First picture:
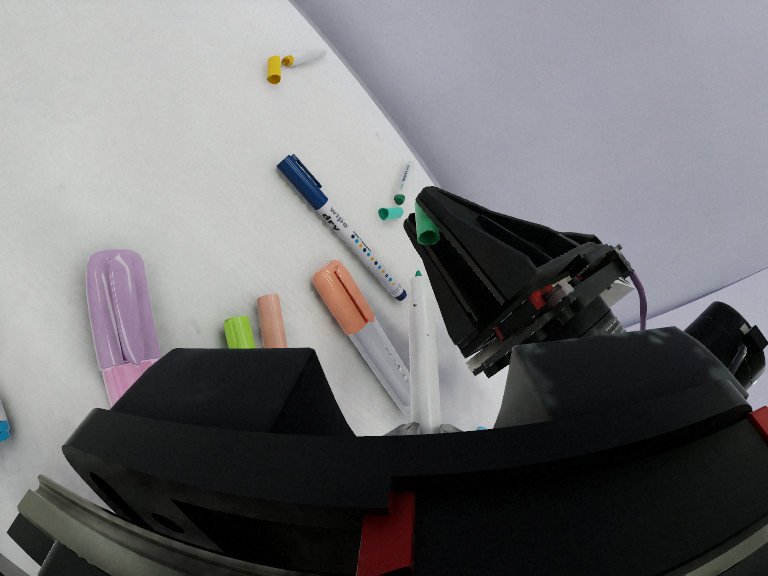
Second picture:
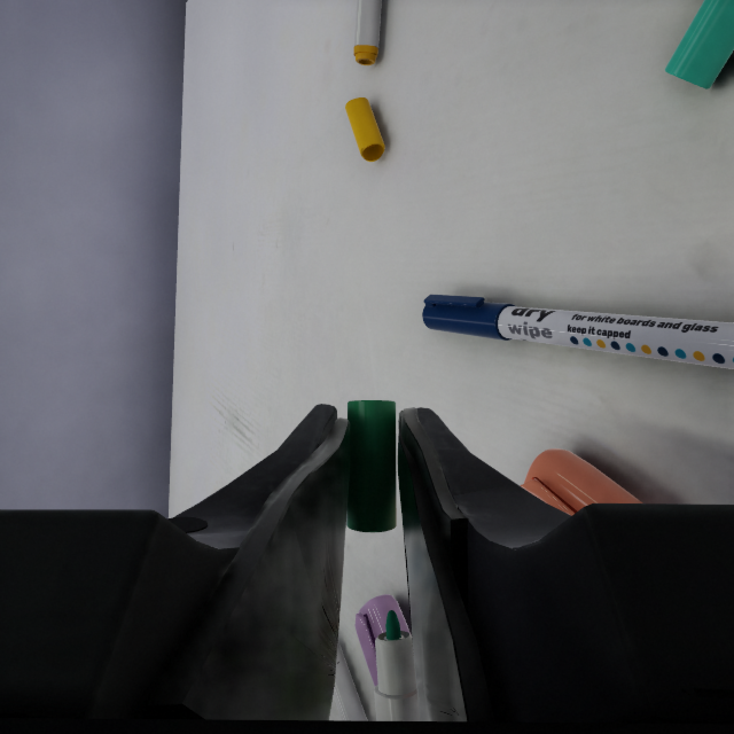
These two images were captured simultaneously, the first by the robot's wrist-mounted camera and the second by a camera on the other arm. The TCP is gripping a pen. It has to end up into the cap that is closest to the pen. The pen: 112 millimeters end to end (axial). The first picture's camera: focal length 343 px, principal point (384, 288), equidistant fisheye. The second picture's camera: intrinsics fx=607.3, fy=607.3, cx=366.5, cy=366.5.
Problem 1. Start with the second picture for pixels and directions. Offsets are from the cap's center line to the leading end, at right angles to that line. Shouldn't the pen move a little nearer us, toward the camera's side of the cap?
Yes
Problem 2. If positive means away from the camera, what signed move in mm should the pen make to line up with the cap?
-5 mm
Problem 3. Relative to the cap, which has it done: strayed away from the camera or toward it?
away
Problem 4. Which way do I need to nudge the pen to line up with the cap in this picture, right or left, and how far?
Left, 5 mm
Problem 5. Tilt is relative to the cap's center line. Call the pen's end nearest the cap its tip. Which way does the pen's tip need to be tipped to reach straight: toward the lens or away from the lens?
Toward the lens, by 2.5°.
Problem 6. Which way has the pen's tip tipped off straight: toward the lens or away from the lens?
Away from the lens, by 2.5°.
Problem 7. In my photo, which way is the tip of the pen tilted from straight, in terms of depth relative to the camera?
Away from the camera
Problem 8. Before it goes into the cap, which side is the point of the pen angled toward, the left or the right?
It's angled toward the left.
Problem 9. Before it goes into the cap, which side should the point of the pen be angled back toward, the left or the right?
It should be angled back toward the right.
